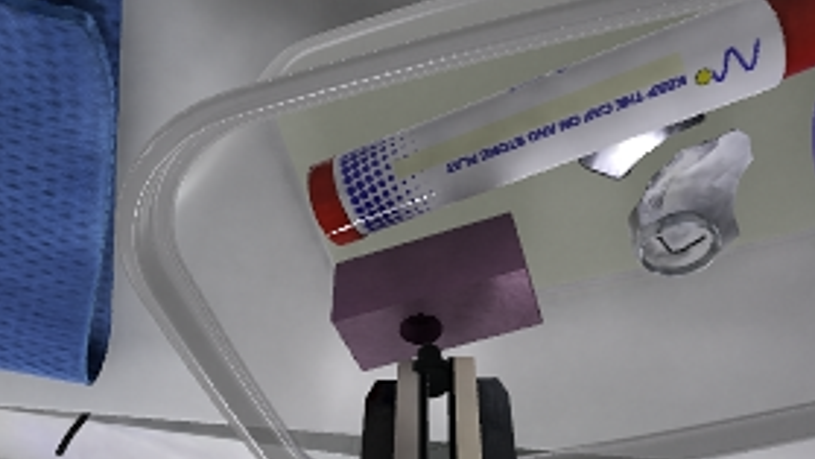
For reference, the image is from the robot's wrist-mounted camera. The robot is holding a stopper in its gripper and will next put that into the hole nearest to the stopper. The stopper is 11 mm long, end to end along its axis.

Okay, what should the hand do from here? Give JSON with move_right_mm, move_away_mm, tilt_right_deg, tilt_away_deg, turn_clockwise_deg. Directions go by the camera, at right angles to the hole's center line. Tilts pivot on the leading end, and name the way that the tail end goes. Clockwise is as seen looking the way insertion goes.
{"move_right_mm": -1.5, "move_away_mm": 0.1, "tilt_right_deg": 0, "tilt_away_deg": 11, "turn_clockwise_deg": 0}

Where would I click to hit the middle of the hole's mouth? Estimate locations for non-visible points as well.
x=420, y=330

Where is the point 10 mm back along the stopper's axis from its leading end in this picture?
x=431, y=379

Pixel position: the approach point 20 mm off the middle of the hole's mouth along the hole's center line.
x=426, y=395

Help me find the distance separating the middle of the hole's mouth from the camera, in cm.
15.2 cm

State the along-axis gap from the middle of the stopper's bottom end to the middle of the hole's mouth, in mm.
7.4

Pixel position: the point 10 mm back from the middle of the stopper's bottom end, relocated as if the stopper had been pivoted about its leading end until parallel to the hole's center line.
x=431, y=385

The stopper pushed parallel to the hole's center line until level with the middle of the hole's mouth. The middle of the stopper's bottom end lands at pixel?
x=426, y=329

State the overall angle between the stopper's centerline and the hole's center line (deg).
10.5
